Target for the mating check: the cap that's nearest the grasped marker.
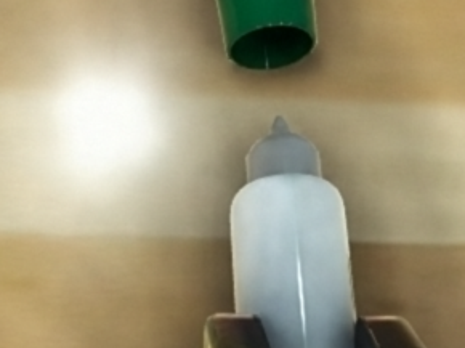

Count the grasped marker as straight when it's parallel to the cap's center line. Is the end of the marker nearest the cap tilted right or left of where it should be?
right
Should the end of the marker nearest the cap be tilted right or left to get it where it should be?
left
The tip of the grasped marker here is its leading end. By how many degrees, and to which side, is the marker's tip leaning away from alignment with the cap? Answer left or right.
2 degrees, right
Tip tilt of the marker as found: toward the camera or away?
As found, the tip is tilted 6° away from the camera.
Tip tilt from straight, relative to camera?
6° away from the camera.
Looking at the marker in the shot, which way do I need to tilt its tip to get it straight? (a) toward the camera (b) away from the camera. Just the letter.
a
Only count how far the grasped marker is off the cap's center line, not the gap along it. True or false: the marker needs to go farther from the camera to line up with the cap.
False
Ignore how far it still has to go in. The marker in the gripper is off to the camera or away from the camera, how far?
Away from the camera, 2.2 mm.
